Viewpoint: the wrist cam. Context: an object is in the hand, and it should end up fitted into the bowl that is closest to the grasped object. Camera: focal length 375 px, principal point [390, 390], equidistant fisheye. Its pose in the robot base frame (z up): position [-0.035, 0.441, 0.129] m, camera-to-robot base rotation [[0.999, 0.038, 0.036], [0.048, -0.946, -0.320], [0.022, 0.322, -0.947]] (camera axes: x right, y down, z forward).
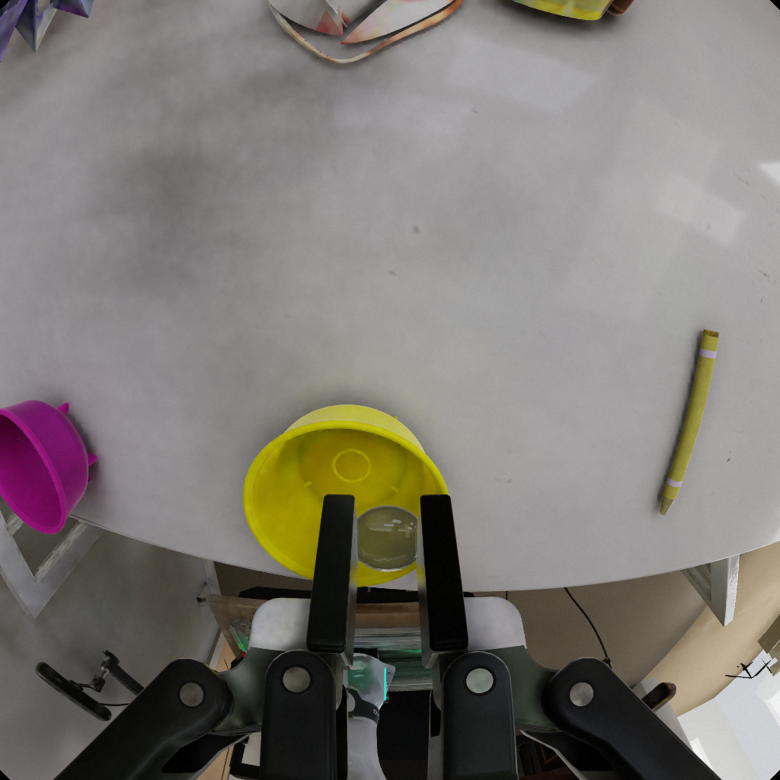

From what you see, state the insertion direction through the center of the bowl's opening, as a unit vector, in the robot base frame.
[0.00, 0.00, -1.00]
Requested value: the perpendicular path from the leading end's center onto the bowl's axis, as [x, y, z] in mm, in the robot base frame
[-12.0, -0.4, 0.0]
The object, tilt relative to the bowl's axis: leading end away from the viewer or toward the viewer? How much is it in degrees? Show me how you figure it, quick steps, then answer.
If it were straight, the object would be seen about 41° from end-on
It's seen about 30° from end-on
Its rear end leans 41 - 30 = 11° toward the viewer, so its leading end points away from the viewer
So: away, 11°
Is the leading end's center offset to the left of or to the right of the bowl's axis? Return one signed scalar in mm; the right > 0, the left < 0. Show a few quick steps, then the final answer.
Leading end at [387, 533], bowl at [344, 519]
Gap along the axis ≈ 6.2 mm
Pushed straight in, it lands at [387, 519]
Its miss has a component of 42.7 px to the right
Scale that way ≈ 3.58 px/mm
Offset = 42.7 / 3.58 = 11.9 mm
So: 11.9
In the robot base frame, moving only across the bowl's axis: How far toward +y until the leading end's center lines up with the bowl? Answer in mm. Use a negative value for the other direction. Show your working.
Move to the right ≈ -11.9 mm, along [1.00, -0.03, 0.00]
Move away from the viewer ≈ 0.7 mm, along [-0.03, -1.00, 0.00]
y: -11.9 × -0.03 + 0.7 × -1.0 = -0.3 mm
So: -0.3
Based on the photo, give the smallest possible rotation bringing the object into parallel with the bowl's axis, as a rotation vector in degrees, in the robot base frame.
[10, 1, 0]
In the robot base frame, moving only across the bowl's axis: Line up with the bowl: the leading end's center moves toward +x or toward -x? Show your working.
Move to the right ≈ -11.9 mm, along [1.00, -0.03, 0.00]
Move away from the viewer ≈ 0.7 mm, along [-0.03, -1.00, 0.00]
x: -11.9 × 1.0 + 0.7 × -0.03 = -11.9 mm
So: -x
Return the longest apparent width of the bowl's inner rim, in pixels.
197 px
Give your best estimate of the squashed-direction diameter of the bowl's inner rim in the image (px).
153 px
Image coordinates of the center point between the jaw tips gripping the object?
[387, 519]
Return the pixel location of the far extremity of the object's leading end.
[385, 562]
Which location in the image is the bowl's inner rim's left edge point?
[248, 509]
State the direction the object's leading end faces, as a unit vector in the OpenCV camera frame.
[-0.02, -0.14, 0.99]
